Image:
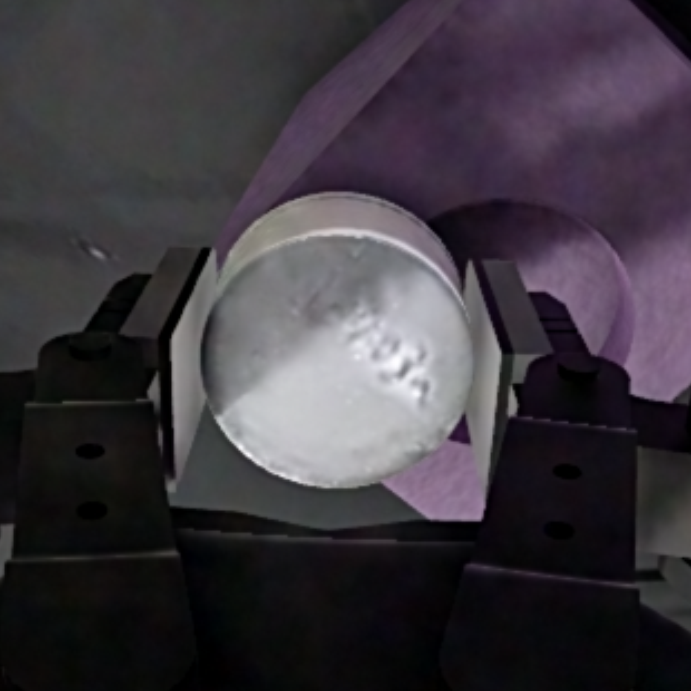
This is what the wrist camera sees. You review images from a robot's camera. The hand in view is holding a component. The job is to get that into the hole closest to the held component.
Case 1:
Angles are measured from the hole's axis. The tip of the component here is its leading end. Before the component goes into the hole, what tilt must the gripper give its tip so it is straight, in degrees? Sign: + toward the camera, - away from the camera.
+3°
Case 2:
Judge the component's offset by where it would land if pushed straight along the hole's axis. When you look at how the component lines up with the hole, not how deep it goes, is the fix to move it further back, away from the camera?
Yes
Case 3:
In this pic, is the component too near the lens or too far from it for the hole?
Too near
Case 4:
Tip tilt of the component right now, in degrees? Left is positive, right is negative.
+4°
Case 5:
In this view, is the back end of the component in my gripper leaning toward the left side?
No
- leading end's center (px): (339, 315)
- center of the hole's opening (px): (501, 329)
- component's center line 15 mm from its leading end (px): (338, 347)
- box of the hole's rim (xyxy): [365, 198, 634, 446]
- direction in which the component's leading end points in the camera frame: [-0.05, -0.11, 0.99]
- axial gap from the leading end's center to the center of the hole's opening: 3.6 mm
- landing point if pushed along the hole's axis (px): (340, 306)
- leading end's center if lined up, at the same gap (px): (503, 337)
